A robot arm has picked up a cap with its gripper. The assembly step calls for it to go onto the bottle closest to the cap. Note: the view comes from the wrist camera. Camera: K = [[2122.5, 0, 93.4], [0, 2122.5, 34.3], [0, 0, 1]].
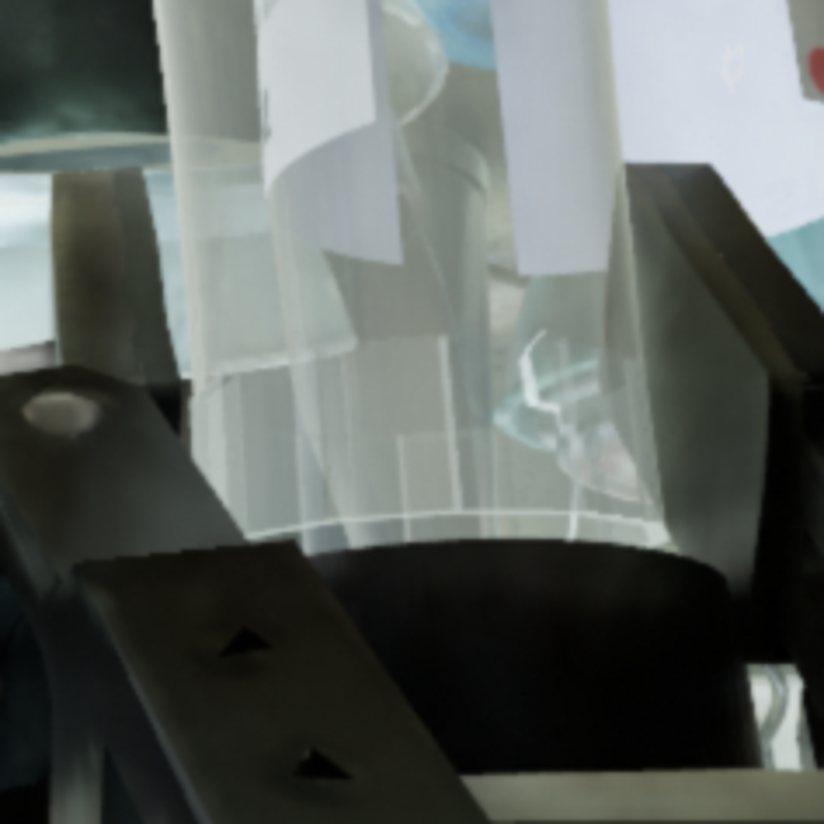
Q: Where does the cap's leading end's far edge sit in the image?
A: [438, 670]
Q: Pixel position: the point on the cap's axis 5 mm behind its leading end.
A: [440, 687]
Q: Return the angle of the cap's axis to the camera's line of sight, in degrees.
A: 78
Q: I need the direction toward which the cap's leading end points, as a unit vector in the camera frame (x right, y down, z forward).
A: [-0.03, -0.88, 0.47]
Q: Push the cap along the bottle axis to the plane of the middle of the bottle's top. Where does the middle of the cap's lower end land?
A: [425, 527]
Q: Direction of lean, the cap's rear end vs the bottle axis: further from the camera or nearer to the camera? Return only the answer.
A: nearer
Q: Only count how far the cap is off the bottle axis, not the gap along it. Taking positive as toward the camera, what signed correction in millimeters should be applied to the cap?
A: -10.8 mm
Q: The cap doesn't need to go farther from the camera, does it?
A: Yes, it does.
